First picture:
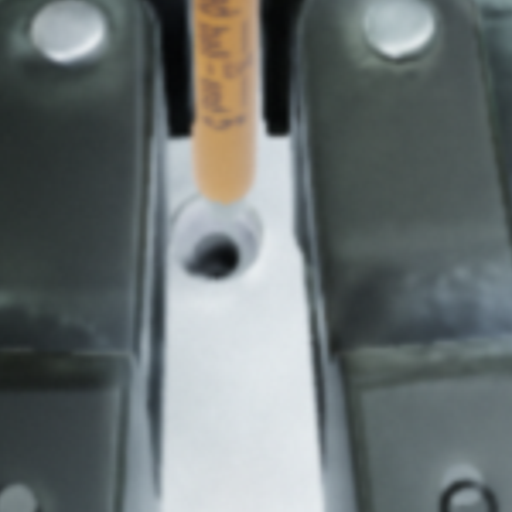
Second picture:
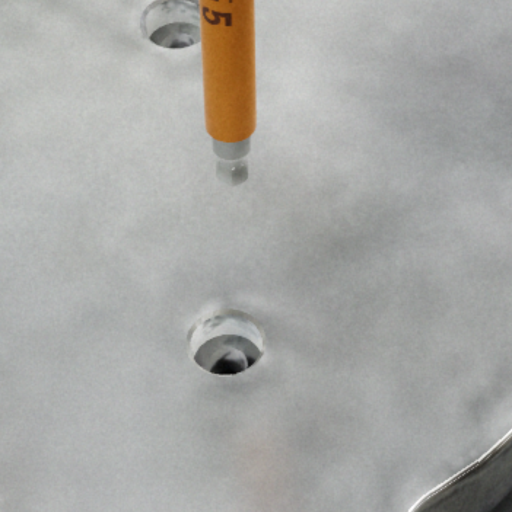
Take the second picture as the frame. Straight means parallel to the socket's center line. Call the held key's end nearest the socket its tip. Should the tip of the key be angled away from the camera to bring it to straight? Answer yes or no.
yes
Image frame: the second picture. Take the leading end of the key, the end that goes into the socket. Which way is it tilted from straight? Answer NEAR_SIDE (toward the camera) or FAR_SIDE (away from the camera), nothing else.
NEAR_SIDE
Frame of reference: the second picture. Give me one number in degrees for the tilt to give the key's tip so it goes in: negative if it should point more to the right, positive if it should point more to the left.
-2°
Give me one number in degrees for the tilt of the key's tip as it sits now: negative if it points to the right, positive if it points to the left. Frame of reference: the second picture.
+2°
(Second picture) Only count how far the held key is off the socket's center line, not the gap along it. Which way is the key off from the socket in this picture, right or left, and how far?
Right, 3.2 mm
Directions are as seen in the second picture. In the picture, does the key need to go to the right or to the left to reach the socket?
It needs to go to the left.
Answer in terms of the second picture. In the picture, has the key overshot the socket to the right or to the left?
It has overshot to the right.
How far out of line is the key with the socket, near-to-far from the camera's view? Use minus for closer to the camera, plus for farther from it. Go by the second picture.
+9.4 mm
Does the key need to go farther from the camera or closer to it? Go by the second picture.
Closer to the camera, by 9.4 mm.
